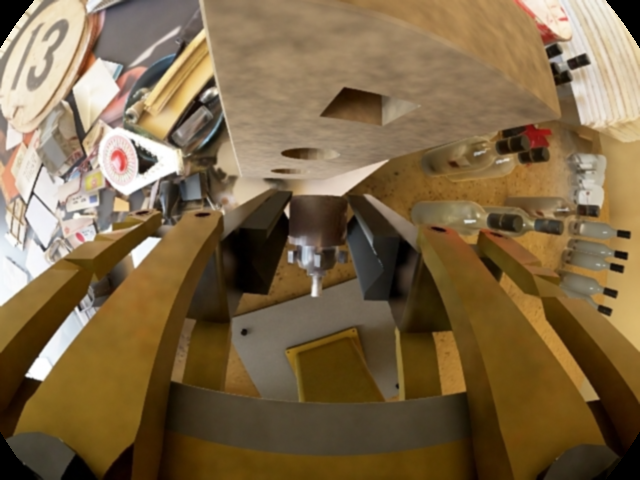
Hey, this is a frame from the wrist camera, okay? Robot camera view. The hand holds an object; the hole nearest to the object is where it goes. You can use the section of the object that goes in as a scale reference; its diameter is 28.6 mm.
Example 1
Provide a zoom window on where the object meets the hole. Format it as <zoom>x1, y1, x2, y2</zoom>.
<zoom>240, 110, 450, 320</zoom>
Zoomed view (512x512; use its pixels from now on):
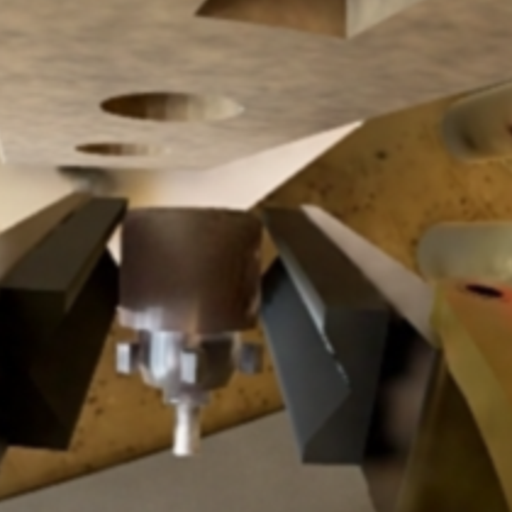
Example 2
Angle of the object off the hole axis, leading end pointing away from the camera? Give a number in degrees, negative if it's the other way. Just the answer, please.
+1
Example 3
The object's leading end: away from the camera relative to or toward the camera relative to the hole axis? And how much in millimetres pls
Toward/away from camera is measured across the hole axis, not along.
Unclear from this view: probably between 4 mm toward and 7 mm away. A closer look or another angle would help.
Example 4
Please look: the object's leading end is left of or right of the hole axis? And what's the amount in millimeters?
5 mm right
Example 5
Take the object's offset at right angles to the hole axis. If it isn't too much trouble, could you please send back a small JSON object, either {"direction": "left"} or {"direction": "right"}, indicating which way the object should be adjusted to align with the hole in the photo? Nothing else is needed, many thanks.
{"direction": "left"}
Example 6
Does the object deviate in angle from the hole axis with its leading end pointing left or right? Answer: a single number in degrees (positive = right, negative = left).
0
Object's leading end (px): (192, 211)
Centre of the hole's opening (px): (171, 108)
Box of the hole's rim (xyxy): [99, 92, 242, 121]
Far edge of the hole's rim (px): (171, 121)
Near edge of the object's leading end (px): (193, 206)
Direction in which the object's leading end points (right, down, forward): [0.02, -0.99, -0.10]
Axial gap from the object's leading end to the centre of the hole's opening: 21 mm
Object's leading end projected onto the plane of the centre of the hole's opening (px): (195, 108)
